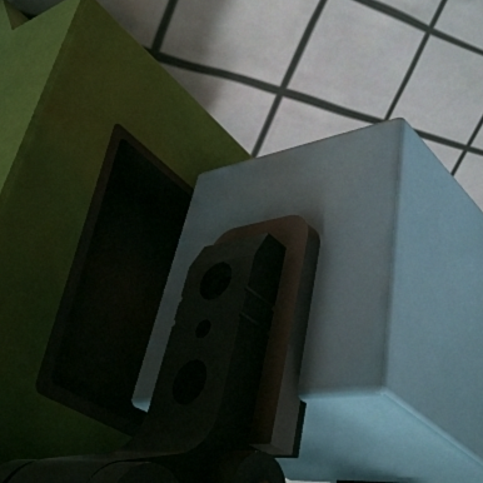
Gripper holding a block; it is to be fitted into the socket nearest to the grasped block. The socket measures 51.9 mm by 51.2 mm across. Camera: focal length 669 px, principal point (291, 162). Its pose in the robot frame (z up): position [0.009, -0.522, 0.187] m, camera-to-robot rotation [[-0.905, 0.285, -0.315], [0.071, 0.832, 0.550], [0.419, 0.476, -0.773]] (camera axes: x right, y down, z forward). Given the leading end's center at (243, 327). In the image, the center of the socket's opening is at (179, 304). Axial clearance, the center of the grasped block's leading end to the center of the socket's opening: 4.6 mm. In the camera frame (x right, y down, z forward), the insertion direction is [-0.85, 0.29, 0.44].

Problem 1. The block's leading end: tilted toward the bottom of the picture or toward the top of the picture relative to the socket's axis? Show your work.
Leading end at (243, 327)
50 mm back along its center line: (460, 303)
If it were straight, that would be at (464, 277)
The difference has a component of 22.9 px toward the bottom of the picture
At about 5.7 px/mm, that's 22.9 / 5.7 = 4.0 mm
Its tail end leans asin(4.0 / 50) = 5° that way, so its leading end points toward the top of the picture
=> Up
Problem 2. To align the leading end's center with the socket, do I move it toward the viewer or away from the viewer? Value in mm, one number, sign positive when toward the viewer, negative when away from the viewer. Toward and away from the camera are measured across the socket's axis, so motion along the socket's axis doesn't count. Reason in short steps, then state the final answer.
Leading end at (243, 327), socket at (179, 304)
Gap along the axis ≈ 4.6 mm
Pushed straight in, it lands at (226, 331)
Its miss has a component of 40.5 px away from the viewer
Scale that way ≈ 2.86 px/mm
Offset = 40.5 / 2.86 = 14.2 mm
=> 14.2
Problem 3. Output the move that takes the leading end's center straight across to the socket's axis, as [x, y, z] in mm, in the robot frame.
[8.8, -13.5, 0.9]
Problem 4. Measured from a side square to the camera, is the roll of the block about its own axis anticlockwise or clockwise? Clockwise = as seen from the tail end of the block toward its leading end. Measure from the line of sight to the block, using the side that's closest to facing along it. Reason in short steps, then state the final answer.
Across its leading end, its midline runs from (217, 449) to (265, 228)
Square to the camera, that would run from (254, 451) to (233, 213)
So it's rolled about 27° clockwise
=> Clockwise
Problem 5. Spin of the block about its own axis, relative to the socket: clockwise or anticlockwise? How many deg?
0 degrees
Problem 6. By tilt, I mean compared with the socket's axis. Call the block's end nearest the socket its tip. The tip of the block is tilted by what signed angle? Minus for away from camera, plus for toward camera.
-7°
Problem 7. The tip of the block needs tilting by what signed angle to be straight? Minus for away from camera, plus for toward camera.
+7°
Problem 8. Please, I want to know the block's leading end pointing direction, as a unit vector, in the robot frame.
[0.62, 0.43, -0.66]
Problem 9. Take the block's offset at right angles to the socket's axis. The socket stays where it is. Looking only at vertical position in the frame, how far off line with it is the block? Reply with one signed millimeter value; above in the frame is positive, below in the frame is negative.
-7.8 mm
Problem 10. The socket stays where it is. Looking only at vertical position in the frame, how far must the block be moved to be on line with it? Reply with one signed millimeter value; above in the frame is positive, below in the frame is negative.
+7.8 mm
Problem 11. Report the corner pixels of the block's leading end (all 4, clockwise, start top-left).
(197, 171), (321, 274), (289, 481), (125, 408)
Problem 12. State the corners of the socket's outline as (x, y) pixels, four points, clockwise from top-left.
(121, 136), (260, 254), (237, 472), (48, 385)
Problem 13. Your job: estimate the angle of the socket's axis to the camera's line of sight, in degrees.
52
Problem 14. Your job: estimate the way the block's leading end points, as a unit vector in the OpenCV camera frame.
[-0.80, 0.22, 0.55]
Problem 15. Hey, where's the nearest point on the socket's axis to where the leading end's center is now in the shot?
(197, 300)
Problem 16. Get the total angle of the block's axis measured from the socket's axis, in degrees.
8
